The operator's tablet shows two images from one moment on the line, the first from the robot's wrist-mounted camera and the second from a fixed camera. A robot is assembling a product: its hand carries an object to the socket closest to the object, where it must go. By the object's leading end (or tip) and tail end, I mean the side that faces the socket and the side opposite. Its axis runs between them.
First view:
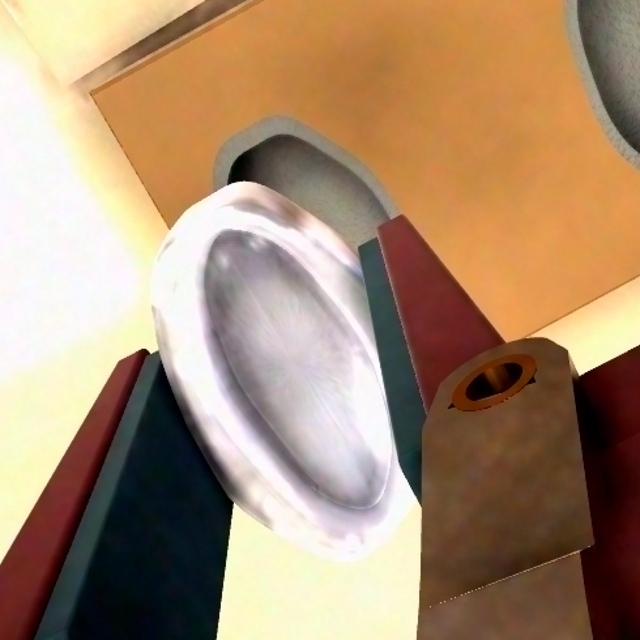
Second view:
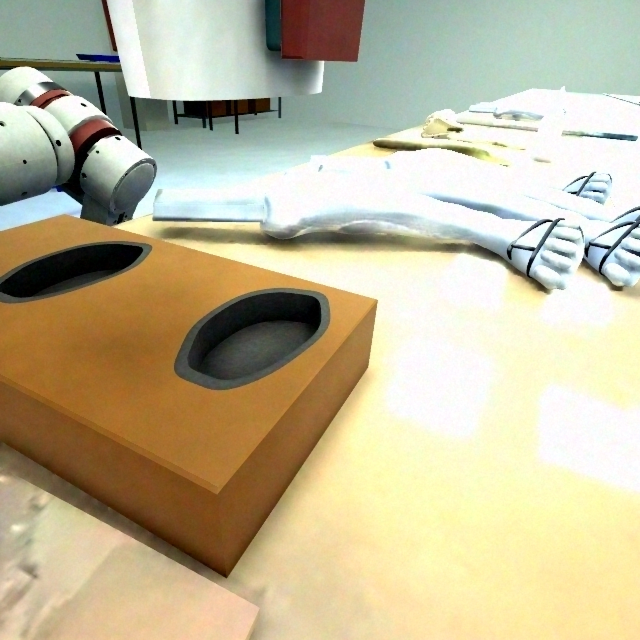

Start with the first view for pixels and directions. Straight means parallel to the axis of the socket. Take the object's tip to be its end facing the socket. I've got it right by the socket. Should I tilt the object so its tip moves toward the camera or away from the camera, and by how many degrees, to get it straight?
Tip toward the camera, 2°
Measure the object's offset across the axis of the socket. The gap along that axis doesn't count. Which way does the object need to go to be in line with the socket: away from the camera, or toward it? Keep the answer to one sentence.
It needs to go away from the camera.
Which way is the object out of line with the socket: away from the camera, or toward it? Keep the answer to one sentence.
It is out of line toward the camera.
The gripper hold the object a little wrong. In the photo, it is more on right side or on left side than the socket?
Left side
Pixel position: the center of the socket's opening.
(320, 252)
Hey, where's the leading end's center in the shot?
(297, 342)
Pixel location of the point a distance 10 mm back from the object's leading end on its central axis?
(297, 370)
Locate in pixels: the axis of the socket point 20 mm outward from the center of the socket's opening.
(322, 287)
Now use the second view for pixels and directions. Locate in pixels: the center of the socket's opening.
(259, 327)
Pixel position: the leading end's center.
(238, 90)
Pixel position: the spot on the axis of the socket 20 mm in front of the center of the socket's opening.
(258, 262)
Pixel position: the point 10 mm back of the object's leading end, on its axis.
(234, 29)
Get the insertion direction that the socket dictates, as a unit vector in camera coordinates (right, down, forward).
[-0.06, 0.85, 0.52]
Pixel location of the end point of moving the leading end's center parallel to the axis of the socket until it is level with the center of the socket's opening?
(248, 339)
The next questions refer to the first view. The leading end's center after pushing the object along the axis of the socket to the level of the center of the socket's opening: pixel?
(299, 224)
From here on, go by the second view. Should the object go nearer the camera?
No
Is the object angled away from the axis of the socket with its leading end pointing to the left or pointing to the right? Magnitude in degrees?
2° right
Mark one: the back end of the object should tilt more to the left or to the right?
right
